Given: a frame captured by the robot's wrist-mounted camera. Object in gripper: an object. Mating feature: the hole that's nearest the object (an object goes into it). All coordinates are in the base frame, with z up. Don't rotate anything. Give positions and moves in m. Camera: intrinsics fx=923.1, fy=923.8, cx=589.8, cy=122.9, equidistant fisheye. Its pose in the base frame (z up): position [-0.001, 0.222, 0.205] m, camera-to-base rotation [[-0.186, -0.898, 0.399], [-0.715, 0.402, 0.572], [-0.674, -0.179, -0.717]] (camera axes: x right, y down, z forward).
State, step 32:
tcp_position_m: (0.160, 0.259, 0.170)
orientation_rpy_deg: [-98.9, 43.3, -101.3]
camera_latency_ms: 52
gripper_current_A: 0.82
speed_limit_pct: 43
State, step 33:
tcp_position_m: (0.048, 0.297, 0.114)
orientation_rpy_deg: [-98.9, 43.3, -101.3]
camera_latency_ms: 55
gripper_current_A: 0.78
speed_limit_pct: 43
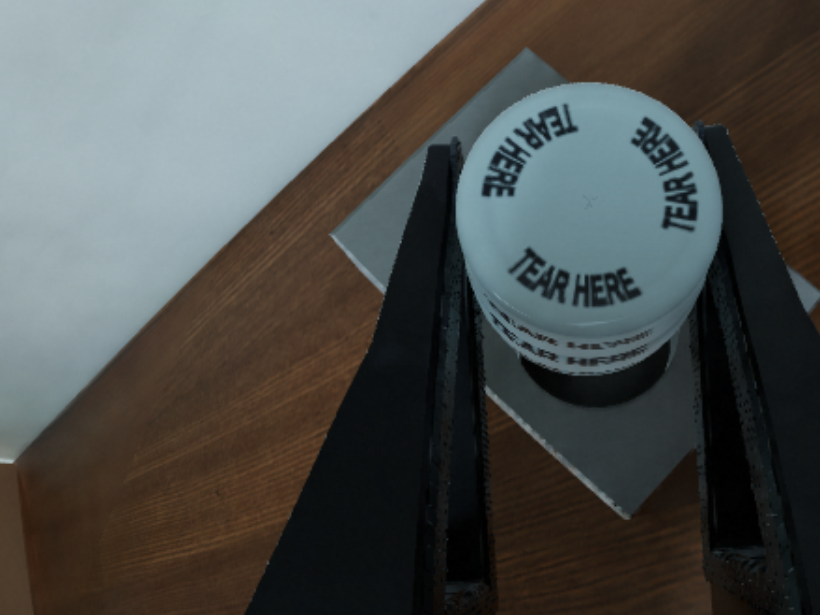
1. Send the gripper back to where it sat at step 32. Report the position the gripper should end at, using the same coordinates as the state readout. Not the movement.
(0.160, 0.259, 0.170)
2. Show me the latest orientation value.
[-98.9, 43.3, -101.3]
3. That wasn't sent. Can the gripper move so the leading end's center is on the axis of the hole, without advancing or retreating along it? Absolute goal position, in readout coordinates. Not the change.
(0.050, 0.295, 0.112)
